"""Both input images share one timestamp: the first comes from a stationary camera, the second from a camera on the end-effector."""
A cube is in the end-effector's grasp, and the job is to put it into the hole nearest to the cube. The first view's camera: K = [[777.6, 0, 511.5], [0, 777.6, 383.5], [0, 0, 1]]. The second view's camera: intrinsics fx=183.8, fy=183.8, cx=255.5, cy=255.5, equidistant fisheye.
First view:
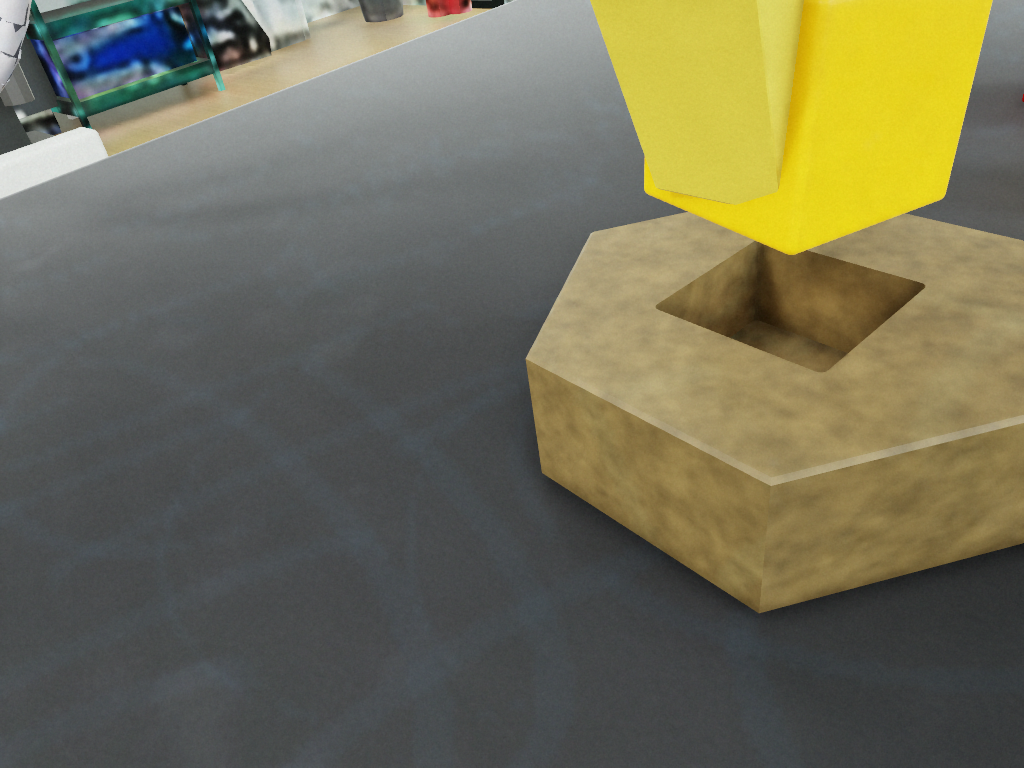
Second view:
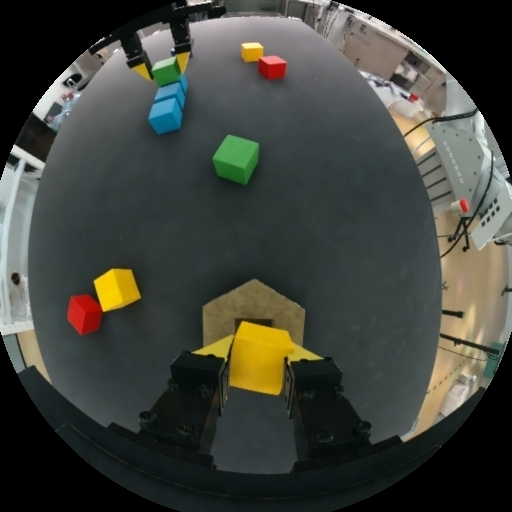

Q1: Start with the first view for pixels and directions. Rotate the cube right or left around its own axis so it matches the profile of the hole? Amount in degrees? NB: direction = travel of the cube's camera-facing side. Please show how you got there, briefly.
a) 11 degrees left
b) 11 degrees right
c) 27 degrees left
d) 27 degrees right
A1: Across its leading end, its midline runs from (715, 171) to (873, 228)
Matched to the hole, that would run from (702, 176) to (887, 222)
So it's rolled about 11° left
=> b
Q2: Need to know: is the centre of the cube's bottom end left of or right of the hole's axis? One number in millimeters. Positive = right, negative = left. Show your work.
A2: Leading end at (786, 197), hole at (787, 296)
Gap along the axis ≈ 18.7 mm
Pushed straight in, it lands at (777, 307)
Its miss has a component of 8.9 px left
Scale that way ≈ 6.54 px/mm
Offset = 8.9 / 6.54 = 1.4 mm
=> -1.4
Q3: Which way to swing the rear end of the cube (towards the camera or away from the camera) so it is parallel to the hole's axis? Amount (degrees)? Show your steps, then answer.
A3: If it were straight, the cube would be seen about 66° from end-on
It's seen about 69° from end-on
Its rear end leans 69 - 66 = 3° away from the camera, so its leading end points towards the camera
=> 3 degrees towards
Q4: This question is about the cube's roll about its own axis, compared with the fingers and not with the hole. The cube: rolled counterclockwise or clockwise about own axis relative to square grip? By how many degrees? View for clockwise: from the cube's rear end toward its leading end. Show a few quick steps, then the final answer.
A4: Across its leading end, its midline runs from (715, 171) to (873, 228)
Square in the fingers, that would run from (702, 176) to (887, 222)
So it's rolled about 11° clockwise
=> 11 degrees clockwise
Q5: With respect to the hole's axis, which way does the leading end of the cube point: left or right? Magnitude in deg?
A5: 2 degrees left
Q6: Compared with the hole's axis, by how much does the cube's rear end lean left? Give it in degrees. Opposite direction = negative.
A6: -2
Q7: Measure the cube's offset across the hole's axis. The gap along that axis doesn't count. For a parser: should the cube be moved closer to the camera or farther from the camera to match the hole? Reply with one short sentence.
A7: It should be moved farther from the camera.
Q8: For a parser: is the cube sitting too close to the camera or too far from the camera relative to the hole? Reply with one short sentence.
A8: It is too close to the camera.
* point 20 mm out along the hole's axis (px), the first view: (798, 179)
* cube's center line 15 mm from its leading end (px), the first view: (800, 90)
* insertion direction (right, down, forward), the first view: [0.13, 0.80, 0.59]
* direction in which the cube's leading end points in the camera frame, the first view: [0.08, 0.83, 0.56]
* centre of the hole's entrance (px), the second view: (253, 337)
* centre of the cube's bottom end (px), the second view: (259, 346)
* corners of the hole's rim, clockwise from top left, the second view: (232, 317), (274, 318), (272, 356), (232, 355)
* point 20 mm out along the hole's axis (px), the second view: (253, 348)
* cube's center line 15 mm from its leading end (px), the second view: (258, 356)
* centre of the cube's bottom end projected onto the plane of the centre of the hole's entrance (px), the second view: (258, 337)
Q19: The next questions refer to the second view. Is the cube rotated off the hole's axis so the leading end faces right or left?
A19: right
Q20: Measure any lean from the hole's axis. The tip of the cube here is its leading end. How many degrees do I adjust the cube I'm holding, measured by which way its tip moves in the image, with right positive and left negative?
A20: -4°
